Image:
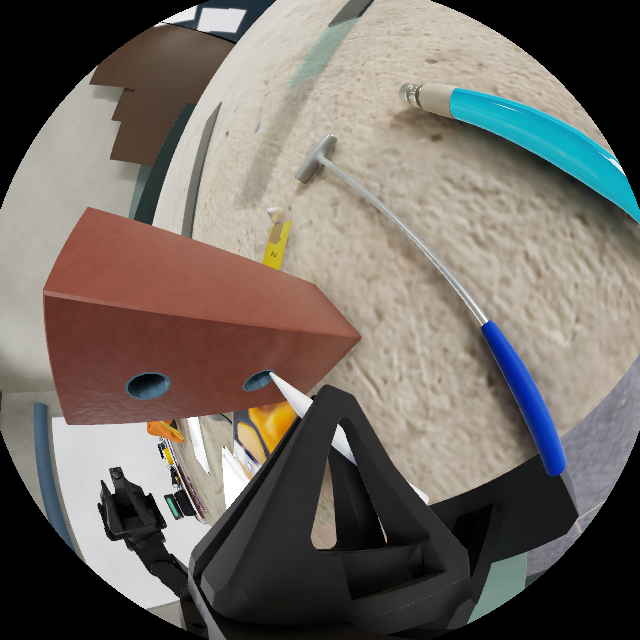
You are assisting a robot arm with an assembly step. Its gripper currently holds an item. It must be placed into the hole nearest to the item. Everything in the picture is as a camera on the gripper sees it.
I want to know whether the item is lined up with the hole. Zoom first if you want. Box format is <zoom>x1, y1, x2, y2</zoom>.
<zoom>220, 320, 340, 440</zoom>
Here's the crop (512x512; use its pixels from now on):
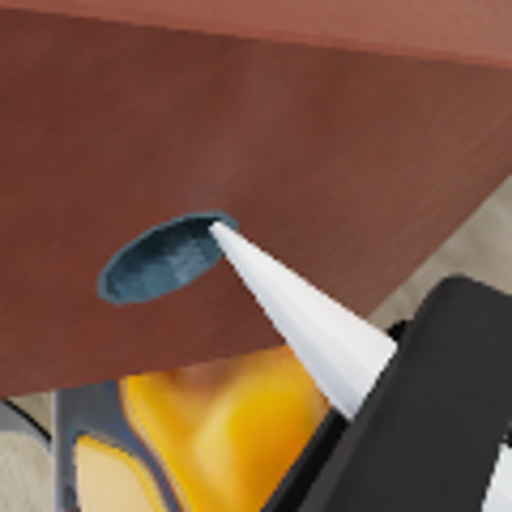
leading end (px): [213, 225]
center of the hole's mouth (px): [168, 259]
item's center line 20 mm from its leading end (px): [381, 389]
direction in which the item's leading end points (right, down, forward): [-0.72, -0.68, 0.15]
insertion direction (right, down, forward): [-0.55, -0.68, 0.48]
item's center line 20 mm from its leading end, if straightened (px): [335, 421]
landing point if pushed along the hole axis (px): [207, 213]
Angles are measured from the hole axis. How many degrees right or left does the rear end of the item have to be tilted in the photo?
14.4° left.
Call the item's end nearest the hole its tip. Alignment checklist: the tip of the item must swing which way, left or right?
right
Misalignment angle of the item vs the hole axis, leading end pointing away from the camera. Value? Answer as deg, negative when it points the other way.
-16.0
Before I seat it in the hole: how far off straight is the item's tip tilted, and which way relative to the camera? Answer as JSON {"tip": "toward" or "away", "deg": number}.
{"tip": "toward", "deg": 16.0}
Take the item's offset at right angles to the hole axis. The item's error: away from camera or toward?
Toward the camera.
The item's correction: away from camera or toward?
Away from the camera.
